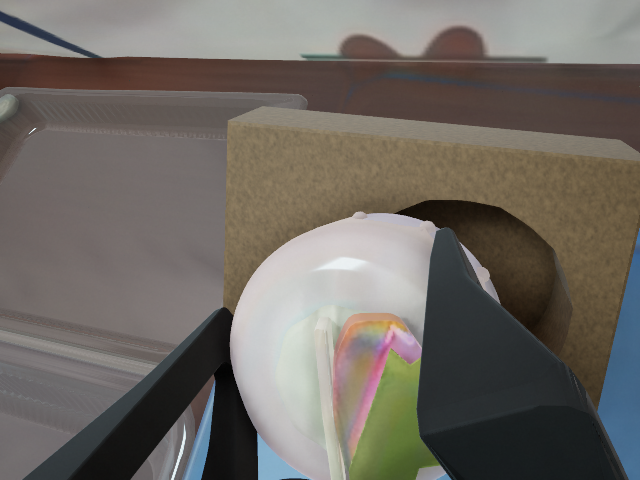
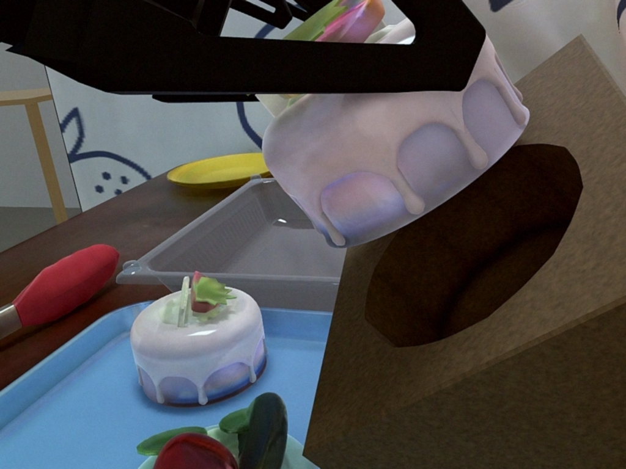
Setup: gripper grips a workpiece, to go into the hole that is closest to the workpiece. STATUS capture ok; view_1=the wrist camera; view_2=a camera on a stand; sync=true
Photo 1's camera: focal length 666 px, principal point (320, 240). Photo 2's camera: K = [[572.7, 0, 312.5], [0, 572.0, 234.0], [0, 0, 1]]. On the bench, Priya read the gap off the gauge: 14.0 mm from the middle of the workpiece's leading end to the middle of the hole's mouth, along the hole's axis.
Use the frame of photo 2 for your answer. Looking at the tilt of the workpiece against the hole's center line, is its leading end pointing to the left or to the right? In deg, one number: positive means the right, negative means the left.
-9.9

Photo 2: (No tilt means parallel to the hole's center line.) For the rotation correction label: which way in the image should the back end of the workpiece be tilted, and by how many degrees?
Left, 9.9°

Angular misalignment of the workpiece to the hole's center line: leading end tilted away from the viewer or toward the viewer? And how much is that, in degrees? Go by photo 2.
toward, 5.8°

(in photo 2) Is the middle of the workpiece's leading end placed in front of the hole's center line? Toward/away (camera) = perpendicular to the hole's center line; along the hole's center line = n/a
no

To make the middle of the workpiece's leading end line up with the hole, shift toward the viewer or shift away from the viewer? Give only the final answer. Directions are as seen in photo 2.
toward

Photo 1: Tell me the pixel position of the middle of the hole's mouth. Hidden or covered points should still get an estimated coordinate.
(449, 311)

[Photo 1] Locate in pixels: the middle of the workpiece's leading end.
(384, 329)

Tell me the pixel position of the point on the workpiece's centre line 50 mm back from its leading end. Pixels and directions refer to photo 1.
(328, 395)

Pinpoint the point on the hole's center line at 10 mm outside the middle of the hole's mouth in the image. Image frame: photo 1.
(449, 325)

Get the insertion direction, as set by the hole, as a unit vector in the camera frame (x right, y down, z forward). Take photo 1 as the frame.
[0.18, -0.30, 0.94]

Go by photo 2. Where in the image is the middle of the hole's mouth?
(459, 239)

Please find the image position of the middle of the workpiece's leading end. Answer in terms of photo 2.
(420, 175)

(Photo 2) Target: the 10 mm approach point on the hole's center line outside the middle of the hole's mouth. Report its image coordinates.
(435, 214)

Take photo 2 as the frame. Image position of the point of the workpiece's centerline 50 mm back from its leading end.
(318, 24)

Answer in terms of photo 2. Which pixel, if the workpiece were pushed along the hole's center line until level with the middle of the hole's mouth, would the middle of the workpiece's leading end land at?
(451, 207)

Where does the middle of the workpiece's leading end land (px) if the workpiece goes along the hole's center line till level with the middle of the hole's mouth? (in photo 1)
(388, 309)

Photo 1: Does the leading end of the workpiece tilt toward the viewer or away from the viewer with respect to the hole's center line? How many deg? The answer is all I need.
away, 7.3°

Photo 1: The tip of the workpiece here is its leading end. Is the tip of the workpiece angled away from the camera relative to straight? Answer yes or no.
yes
